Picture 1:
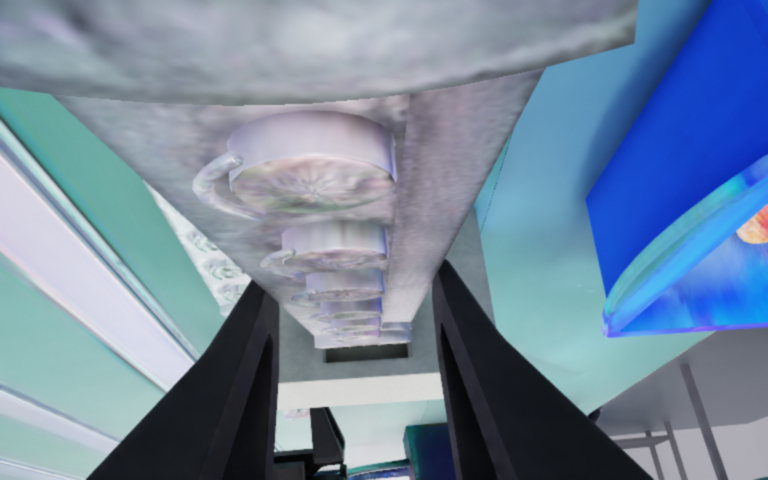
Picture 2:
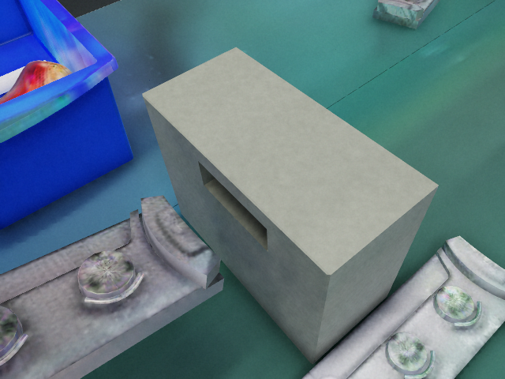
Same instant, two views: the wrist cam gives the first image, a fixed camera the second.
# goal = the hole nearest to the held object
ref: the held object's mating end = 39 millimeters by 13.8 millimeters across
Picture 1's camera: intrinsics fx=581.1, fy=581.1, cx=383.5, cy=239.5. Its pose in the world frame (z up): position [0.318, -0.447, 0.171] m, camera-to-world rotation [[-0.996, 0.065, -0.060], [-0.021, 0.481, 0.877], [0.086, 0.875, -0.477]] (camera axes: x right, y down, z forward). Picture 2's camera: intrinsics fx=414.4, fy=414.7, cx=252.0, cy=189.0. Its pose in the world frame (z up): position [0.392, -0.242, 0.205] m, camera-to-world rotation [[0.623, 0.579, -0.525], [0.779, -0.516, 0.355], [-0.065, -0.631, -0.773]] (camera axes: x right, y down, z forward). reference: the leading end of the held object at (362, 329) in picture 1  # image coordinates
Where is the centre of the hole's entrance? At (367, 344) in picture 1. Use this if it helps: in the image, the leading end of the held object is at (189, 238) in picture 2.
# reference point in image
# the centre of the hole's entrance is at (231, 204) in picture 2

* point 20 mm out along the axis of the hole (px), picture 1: (366, 328)
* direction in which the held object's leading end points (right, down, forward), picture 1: [-0.01, 0.25, 0.97]
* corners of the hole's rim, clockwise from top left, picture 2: (197, 160), (266, 229), (268, 251), (203, 185)
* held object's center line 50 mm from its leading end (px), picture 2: (37, 316)
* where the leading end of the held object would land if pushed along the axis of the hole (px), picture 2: (234, 208)
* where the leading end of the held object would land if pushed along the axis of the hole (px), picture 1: (363, 344)

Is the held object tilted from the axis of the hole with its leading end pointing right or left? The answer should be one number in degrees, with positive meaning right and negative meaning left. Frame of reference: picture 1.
+1

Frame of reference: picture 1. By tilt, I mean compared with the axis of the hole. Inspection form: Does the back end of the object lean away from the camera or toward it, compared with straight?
The back end leans 14° toward the camera.

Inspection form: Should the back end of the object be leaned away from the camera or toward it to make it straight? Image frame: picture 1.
The back end should be leaned 14° away from the camera.

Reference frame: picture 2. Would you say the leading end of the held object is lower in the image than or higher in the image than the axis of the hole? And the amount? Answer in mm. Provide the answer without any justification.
lower, 1.6 mm

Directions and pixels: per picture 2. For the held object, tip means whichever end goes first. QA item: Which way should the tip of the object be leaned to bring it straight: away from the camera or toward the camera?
The tip should be leaned 13° toward the camera.

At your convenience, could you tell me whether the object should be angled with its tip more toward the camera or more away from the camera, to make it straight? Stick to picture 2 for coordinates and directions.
Toward
